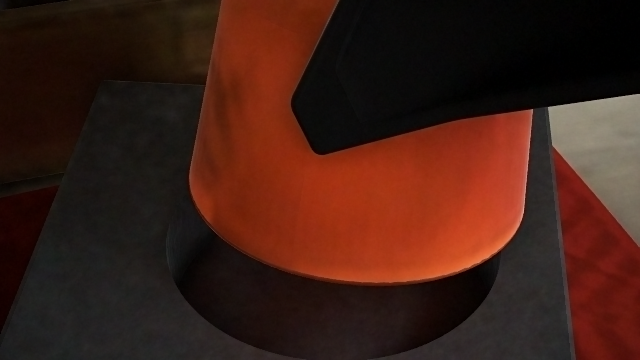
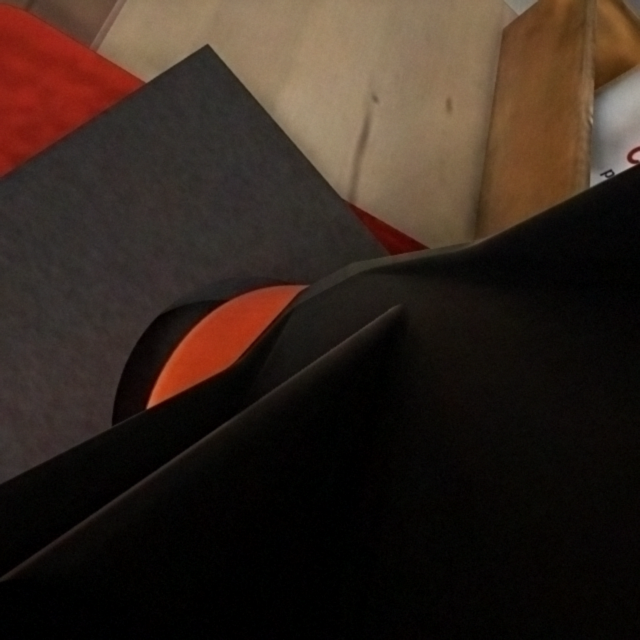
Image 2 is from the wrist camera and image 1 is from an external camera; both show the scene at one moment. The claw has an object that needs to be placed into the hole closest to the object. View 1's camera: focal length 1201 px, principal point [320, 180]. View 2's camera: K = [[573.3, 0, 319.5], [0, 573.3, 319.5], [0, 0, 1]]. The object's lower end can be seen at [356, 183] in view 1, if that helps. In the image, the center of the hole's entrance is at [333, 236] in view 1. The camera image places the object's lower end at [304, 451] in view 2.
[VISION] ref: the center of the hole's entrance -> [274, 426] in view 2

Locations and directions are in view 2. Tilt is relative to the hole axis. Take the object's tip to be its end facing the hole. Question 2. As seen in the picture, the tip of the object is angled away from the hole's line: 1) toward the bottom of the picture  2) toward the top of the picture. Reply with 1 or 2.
2
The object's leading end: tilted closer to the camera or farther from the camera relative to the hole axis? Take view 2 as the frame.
closer
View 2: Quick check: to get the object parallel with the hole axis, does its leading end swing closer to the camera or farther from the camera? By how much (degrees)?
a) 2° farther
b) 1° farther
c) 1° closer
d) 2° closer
a
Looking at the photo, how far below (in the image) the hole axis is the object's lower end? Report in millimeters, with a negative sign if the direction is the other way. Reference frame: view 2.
6.7
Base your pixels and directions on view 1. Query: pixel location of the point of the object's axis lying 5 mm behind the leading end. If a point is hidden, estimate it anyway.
[358, 164]
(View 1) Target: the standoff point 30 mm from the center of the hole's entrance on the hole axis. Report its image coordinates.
[334, 128]
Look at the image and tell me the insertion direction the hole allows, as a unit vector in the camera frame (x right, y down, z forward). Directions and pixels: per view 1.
[0.00, 0.78, 0.63]
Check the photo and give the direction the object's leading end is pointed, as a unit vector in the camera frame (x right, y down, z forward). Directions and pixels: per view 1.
[-0.06, 0.84, 0.54]
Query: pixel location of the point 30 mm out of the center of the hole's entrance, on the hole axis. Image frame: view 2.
[349, 411]
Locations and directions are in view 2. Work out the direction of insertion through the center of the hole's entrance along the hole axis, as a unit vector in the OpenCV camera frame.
[-0.55, 0.25, 0.80]
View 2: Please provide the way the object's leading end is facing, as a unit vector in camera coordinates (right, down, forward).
[-0.59, 0.13, 0.80]
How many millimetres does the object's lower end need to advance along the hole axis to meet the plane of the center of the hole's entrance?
11.8 mm
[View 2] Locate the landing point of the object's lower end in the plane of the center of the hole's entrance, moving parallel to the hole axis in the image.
[278, 455]
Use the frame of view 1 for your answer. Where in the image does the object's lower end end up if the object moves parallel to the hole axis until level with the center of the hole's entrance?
[355, 224]
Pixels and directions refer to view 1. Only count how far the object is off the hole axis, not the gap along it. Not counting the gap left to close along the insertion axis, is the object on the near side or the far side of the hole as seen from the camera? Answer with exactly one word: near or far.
far
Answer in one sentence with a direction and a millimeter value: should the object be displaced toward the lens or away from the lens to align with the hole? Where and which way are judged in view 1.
It should be displaced 4.6 mm toward the lens.
